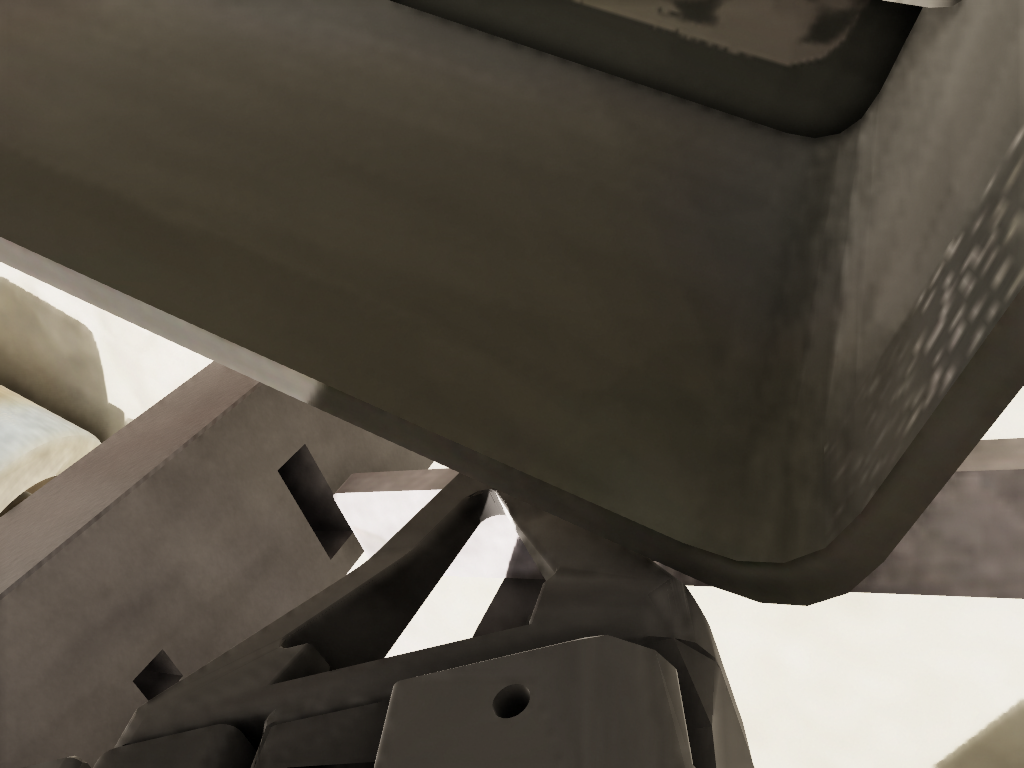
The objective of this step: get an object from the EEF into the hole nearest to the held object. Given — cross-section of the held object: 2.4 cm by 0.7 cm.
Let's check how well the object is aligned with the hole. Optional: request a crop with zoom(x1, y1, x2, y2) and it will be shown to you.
zoom(170, 290, 550, 670)
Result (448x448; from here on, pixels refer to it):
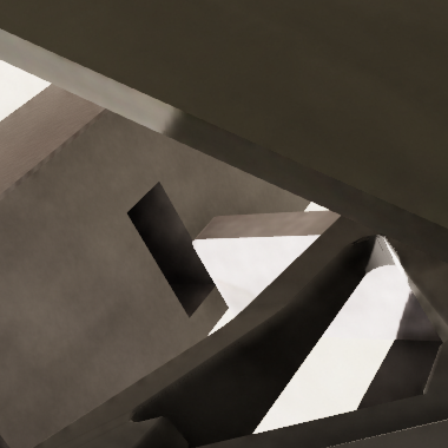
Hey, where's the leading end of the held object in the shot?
(227, 275)
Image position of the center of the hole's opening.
(174, 250)
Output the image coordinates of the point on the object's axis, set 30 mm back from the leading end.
(352, 275)
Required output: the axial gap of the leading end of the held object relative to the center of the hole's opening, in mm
17 mm
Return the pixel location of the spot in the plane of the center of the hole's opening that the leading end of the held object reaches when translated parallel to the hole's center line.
(164, 276)
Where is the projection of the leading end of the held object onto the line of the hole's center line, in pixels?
(236, 248)
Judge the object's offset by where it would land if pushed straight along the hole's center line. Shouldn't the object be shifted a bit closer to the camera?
No
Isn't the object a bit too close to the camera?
Yes
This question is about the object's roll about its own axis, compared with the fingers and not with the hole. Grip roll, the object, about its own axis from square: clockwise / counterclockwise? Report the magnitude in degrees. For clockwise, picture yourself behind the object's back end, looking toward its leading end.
0°
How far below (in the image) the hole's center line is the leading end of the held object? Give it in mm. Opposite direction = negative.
5
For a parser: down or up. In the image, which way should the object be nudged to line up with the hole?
up
